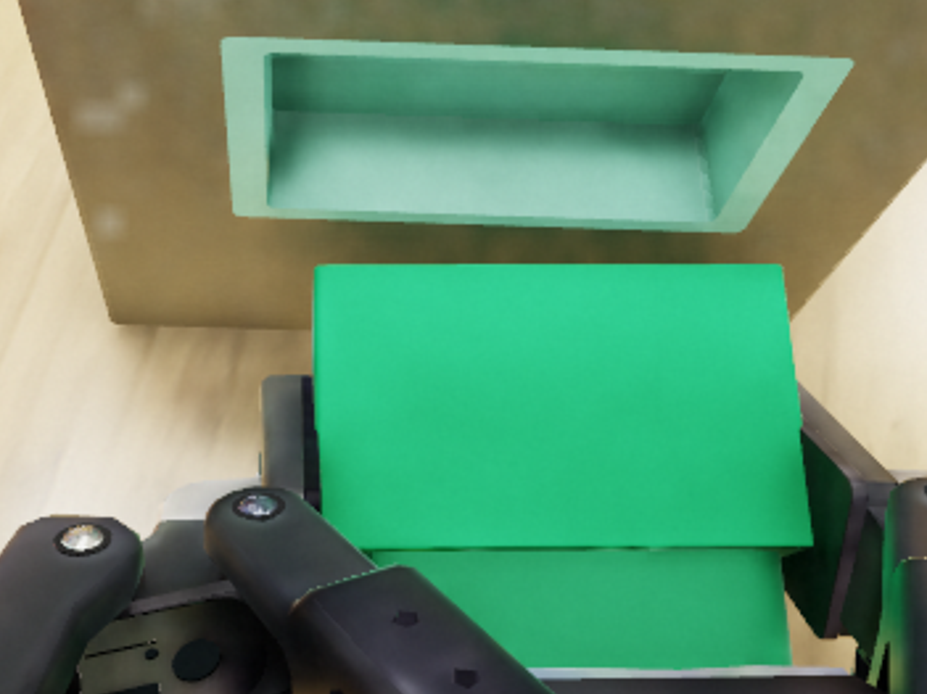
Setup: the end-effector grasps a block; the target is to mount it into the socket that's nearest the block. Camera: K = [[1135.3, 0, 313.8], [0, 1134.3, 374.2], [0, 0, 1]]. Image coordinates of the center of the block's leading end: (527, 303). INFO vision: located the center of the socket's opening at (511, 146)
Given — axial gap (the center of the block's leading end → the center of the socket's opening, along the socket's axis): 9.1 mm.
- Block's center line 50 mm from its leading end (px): (549, 652)
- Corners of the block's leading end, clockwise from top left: (313, 264), (784, 263), (705, 335), (311, 336)
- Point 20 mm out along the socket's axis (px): (519, 278)
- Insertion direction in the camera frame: [0.02, -0.90, 0.43]
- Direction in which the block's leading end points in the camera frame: [-0.01, -0.96, 0.28]
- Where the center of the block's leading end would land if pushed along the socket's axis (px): (523, 250)

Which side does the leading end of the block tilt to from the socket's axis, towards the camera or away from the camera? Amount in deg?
Towards, 10°

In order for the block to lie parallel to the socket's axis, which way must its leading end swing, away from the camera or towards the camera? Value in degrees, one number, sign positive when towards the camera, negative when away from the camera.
-10

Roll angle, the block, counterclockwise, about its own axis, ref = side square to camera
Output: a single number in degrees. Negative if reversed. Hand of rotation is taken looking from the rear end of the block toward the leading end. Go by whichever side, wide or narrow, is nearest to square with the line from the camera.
-12

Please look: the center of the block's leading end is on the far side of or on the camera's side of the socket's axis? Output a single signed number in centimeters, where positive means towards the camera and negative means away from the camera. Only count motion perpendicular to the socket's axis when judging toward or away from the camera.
-2.60

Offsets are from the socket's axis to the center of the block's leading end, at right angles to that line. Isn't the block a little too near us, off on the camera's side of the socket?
No
